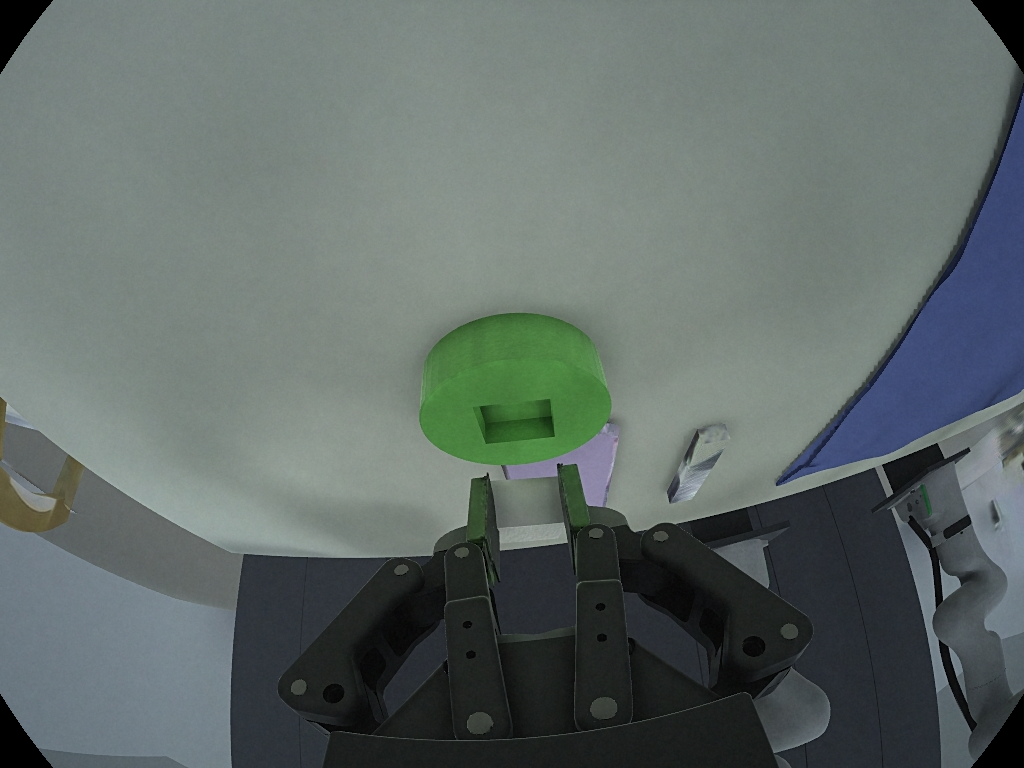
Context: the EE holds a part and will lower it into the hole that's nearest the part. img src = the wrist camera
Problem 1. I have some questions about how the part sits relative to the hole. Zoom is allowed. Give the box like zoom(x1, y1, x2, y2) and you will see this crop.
zoom(420, 360, 630, 570)
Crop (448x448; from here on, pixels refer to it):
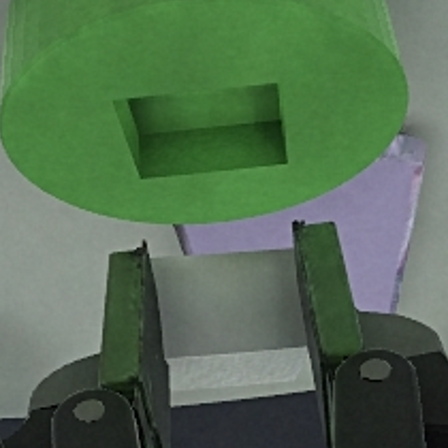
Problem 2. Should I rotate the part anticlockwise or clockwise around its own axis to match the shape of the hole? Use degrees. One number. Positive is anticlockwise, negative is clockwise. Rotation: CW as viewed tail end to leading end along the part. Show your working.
Across its leading end, its midline runs from (147, 282) to (289, 272)
Matched to the hole, that would run from (148, 285) to (290, 268)
So it's rolled about 8° clockwise
So: 8
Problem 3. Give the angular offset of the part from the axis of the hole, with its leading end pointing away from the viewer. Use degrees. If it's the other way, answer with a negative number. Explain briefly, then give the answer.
If it were straight, the part would be seen about 67° from end-on
It's seen about 70° from end-on
Its tail end leans 70 - 67 = 3° away from the viewer, so its leading end points toward the viewer
So: -3
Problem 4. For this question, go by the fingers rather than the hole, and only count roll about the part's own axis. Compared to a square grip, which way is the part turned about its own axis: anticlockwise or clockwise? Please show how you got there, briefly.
Across its leading end, its midline runs from (147, 282) to (289, 272)
Square in the fingers, that would run from (148, 286) to (290, 267)
So it's rolled about 10° clockwise
So: clockwise
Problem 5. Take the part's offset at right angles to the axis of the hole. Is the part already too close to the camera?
No
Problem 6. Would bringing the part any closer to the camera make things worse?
No
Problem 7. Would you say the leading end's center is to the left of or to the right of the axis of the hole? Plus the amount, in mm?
0.0 mm
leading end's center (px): (219, 277)
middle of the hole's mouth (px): (205, 134)
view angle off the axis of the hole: 58°
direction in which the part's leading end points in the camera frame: [-0.10, -0.82, 0.57]
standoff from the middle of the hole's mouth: 29.5 mm
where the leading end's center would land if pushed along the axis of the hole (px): (207, 156)
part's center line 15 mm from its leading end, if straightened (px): (225, 345)
